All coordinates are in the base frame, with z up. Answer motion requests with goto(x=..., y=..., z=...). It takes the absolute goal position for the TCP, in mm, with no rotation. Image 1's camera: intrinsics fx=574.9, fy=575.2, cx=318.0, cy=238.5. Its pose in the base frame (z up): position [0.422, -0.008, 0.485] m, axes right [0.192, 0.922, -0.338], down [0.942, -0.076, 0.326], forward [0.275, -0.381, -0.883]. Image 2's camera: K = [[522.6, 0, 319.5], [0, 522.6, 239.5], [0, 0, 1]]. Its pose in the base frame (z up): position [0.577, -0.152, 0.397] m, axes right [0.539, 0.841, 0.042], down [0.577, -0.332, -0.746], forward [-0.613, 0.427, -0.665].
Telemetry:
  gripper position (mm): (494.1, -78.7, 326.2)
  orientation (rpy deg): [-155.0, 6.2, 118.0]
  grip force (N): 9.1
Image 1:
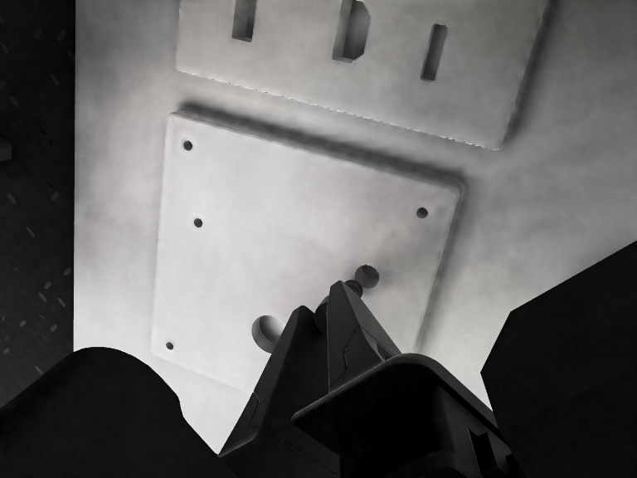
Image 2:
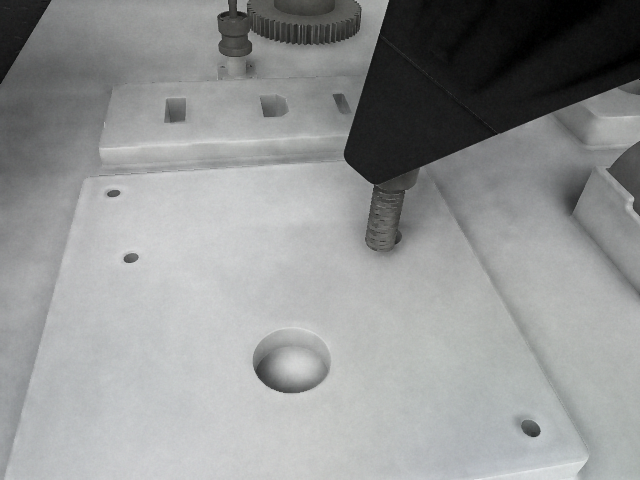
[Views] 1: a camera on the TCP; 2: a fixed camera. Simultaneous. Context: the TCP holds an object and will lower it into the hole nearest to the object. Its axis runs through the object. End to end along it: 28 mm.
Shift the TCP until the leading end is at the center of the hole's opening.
goto(x=490.2, y=-73.0, z=324.0)
